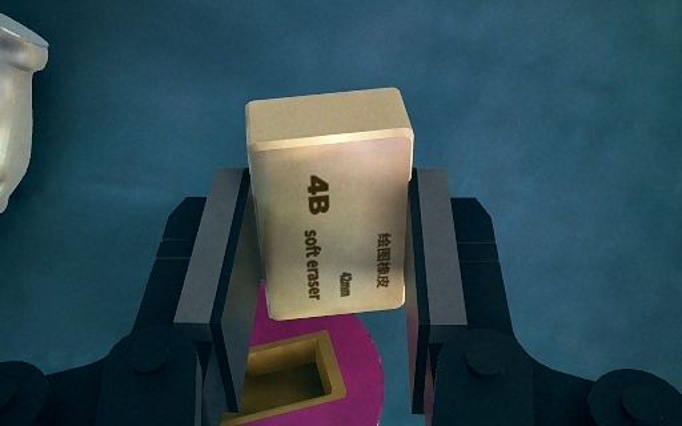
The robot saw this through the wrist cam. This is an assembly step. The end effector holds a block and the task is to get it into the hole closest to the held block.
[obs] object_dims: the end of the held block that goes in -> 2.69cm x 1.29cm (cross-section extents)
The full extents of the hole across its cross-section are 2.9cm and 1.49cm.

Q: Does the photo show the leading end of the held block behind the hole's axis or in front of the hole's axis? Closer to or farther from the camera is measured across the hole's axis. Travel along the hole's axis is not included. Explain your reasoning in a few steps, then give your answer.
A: Leading end at (334, 293), hole at (265, 379)
Gap along the axis ≈ 32.6 mm
Pushed straight in, it lands at (328, 365)
Its miss has a component of 13.3 px away from the viewer
Scale that way ≈ 3.92 px/mm
Offset = 13.3 / 3.92 = 3.4 mm
=> Behind
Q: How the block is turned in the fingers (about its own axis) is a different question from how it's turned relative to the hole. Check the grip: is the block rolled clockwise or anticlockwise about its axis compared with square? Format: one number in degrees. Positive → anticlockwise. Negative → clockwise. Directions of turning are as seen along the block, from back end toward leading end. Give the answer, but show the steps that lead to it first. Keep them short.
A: Across its leading end, its midline runs from (269, 301) to (399, 286)
Square in the fingers, that would run from (269, 293) to (400, 293)
So it's rolled about 9° anticlockwise
=> 9
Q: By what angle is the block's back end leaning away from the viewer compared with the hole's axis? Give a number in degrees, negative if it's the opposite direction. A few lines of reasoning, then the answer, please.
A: Leading end at (334, 293)
30 mm back along its center line: (327, 180)
If it were straight, that would be at (341, 201)
The difference has a component of 23.9 px away from the viewer
At about 4.48 px/mm, that's 23.9 / 4.48 = 5.3 mm
Its back end leans asin(5.3 / 30) = 10° that way, so its leading end points toward the viewer
=> 10
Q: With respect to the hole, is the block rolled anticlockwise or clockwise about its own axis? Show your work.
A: Across its leading end, its midline runs from (269, 301) to (399, 286)
Matched to the hole, that would run from (270, 309) to (396, 278)
So it's rolled about 9° clockwise
=> Clockwise
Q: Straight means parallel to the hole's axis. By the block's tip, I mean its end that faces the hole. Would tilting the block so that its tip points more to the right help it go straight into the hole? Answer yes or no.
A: no
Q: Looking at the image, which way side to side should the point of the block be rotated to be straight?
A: Left
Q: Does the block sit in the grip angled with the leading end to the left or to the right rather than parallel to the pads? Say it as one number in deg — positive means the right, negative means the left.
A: 1
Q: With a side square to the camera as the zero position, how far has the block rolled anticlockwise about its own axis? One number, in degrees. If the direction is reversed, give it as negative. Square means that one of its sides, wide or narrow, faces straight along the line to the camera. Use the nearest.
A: 4
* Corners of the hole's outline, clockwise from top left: (197, 365), (316, 337), (333, 393), (208, 425)
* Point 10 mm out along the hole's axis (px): (263, 360)
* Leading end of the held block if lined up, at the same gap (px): (259, 308)
